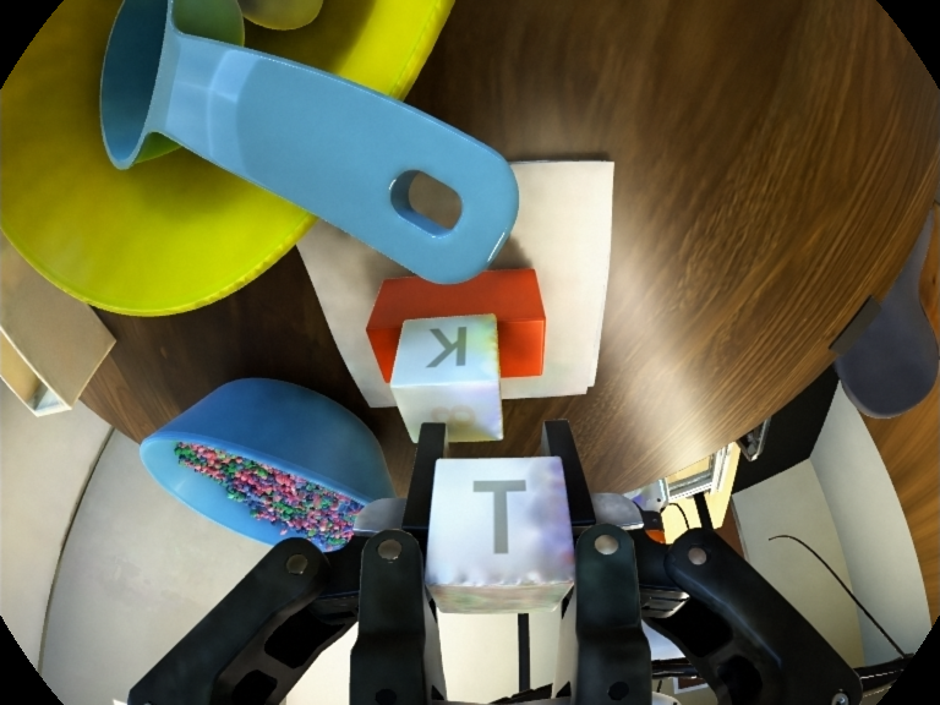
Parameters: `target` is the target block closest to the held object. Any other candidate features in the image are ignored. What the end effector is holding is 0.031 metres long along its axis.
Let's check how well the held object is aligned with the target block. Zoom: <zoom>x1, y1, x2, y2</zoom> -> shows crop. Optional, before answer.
<zoom>380, 330, 700, 650</zoom>
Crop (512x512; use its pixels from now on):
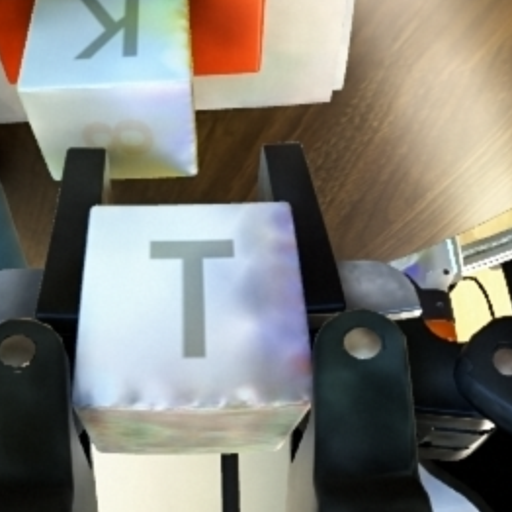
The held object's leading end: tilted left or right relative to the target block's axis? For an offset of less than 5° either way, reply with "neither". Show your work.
Leading end at (188, 253)
30 mm back along its center line: (190, 431)
If it were straight, that would be at (191, 435)
The difference has a component of 2.6 px left
At about 7.14 px/mm, that's 2.6 / 7.14 = 0.4 mm
Its rear end leans asin(0.4 / 30) = 1° that way, so its leading end points right
Answer: neither
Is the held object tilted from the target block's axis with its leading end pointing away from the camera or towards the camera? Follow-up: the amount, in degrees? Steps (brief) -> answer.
If it were straight, the held object would be seen about 66° from end-on
It's seen about 59° from end-on
Its rear end leans 66 - 59 = 7° towards the camera, so its leading end points away from the camera
Answer: 7° away
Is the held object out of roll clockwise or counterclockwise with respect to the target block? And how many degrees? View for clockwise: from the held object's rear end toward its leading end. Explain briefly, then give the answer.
Across its leading end, its midline runs from (98, 253) to (278, 250)
Matched to the target block, that would run from (99, 255) to (278, 248)
So it's rolled about 3° clockwise
Answer: 3° clockwise
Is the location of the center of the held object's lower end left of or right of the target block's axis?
right
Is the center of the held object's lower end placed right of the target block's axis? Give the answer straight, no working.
yes
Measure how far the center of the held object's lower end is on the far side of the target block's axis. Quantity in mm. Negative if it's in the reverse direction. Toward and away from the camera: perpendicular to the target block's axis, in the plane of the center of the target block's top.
2.7
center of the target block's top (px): (113, 138)
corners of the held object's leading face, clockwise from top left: (89, 200), (291, 198), (267, 291), (106, 293)
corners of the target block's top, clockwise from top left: (13, 89), (193, 81), (198, 178), (52, 182)
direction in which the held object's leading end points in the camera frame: [0.03, -0.62, 0.79]
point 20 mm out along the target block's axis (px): (108, 239)
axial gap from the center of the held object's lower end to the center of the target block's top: 21.1 mm
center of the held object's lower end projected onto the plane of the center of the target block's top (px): (186, 148)
